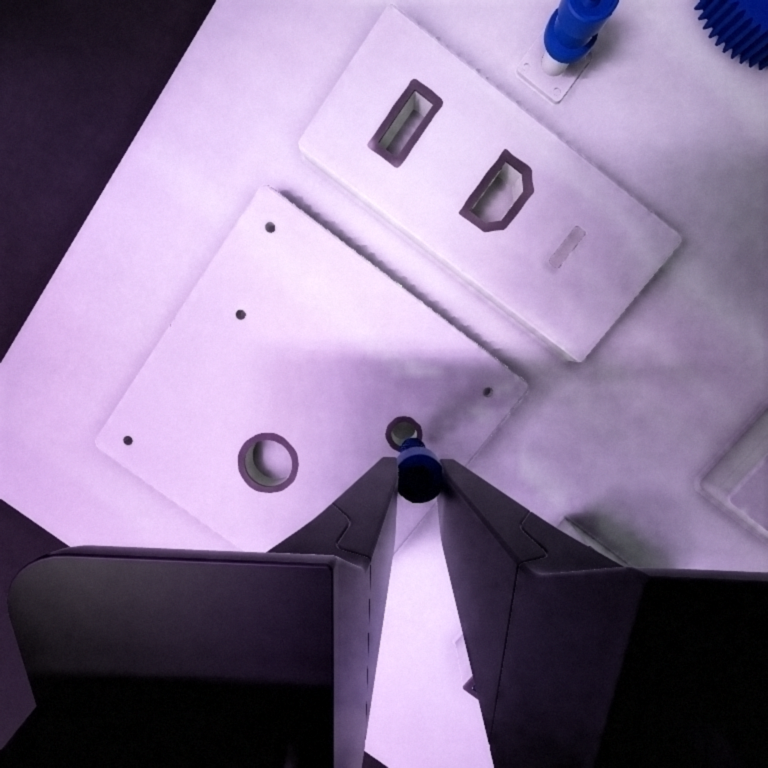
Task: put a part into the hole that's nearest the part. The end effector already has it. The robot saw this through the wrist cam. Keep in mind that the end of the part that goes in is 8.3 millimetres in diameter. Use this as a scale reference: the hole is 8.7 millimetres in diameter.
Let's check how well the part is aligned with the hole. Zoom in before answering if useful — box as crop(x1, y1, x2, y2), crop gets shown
crop(350, 390, 450, 490)
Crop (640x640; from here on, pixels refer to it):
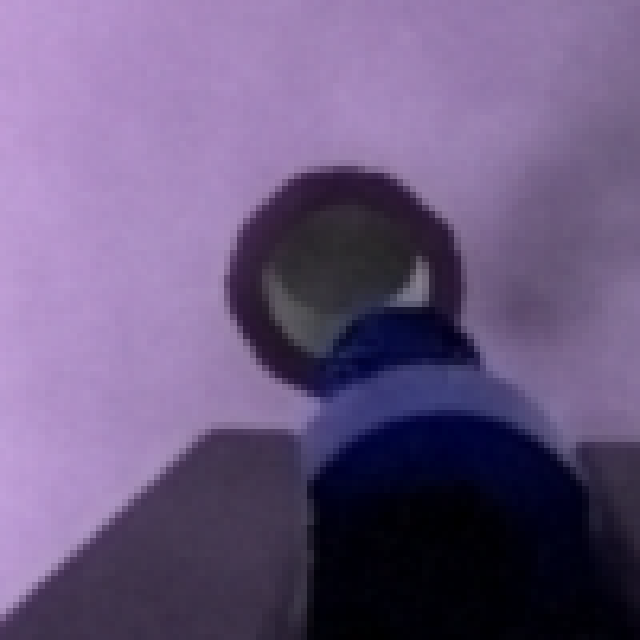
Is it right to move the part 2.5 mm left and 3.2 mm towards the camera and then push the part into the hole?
Yes. It's already straight, so go ahead.
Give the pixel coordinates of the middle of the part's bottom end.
(401, 382)
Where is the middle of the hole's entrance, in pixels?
(345, 286)
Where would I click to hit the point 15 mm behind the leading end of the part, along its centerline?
(422, 471)
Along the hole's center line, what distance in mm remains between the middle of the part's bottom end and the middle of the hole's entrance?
Hard to tell from nearly end-on: roughly 2 to 16 mm. A side view would settle it.
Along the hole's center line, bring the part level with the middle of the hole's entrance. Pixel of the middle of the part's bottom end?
(396, 339)
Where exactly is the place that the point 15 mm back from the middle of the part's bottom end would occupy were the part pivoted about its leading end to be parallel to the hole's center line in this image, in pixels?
(412, 480)
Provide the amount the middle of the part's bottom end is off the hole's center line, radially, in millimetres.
4.0
